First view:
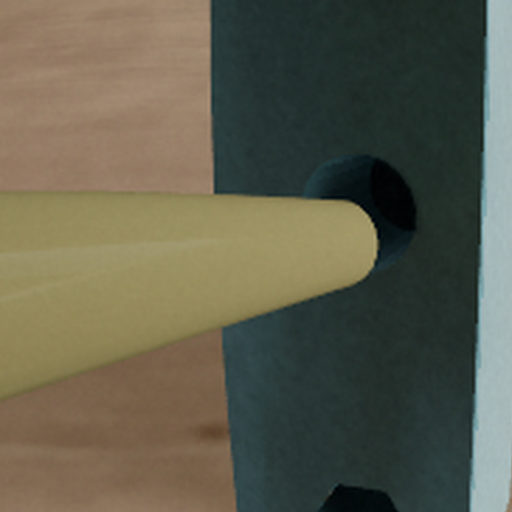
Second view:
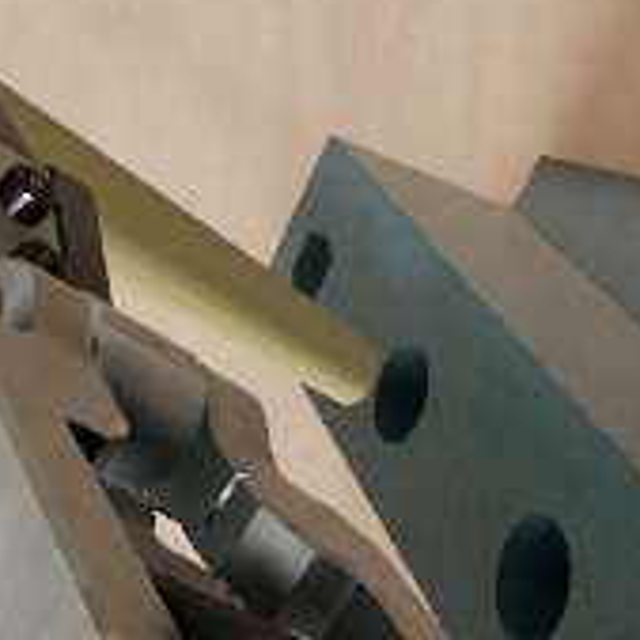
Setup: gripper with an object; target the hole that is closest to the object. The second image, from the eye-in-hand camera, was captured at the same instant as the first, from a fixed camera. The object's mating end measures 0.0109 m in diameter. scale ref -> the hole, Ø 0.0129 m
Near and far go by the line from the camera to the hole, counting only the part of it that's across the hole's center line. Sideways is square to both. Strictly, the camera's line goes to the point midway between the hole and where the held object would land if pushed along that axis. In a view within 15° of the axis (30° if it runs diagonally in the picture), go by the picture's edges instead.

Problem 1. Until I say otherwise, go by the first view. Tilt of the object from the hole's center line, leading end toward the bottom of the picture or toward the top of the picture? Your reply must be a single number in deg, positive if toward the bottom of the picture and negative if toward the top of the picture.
12
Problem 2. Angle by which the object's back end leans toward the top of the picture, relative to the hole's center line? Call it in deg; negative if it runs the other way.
12
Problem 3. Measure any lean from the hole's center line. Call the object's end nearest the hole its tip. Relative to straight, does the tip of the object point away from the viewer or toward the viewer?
toward
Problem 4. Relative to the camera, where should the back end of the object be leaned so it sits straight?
Toward the camera
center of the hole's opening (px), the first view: [356, 214]
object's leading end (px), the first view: [339, 243]
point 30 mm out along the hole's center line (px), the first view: [222, 285]
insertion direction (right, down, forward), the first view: [0.25, -0.33, 0.91]
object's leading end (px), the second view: [355, 371]
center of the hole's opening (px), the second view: [400, 392]
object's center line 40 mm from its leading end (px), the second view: [124, 230]
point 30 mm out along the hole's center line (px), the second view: [199, 315]
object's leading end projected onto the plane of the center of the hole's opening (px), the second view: [394, 386]
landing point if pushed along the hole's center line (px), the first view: [359, 232]
